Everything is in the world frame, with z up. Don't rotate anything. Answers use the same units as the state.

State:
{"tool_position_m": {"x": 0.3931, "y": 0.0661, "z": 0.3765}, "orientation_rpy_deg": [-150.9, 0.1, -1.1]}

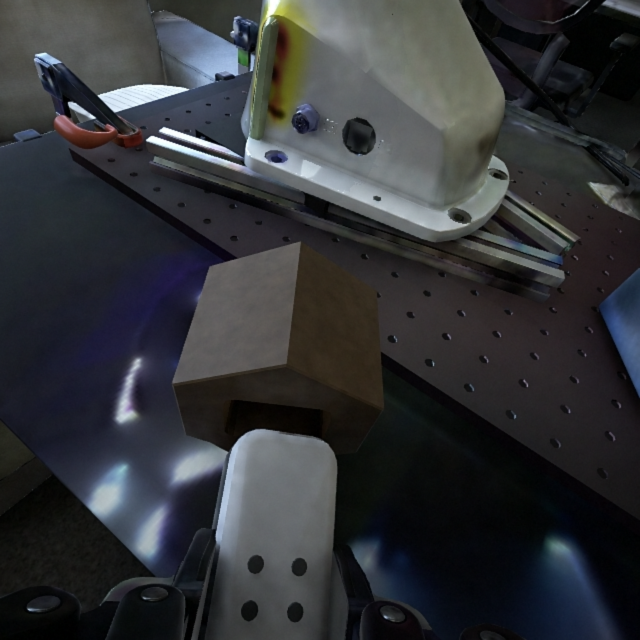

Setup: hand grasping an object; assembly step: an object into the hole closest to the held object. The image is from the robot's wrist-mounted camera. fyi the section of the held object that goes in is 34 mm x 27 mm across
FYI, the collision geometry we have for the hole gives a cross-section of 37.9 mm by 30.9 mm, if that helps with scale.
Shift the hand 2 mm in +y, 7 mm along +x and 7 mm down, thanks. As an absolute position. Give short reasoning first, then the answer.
Now at {"x": 0.3931, "y": 0.0661, "z": 0.3765}
Move by {"x": 0.0070, "y": 0.0020, "z": -0.0070}
x: 0.3931 + 0.0070 = 0.4001
y: 0.0661 + 0.0020 = 0.0681
z: 0.3765 - 0.0070 = 0.3695
Final answer: {"x": 0.4001, "y": 0.0681, "z": 0.3695}

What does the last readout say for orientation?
[-150.9, 0.1, -1.1]
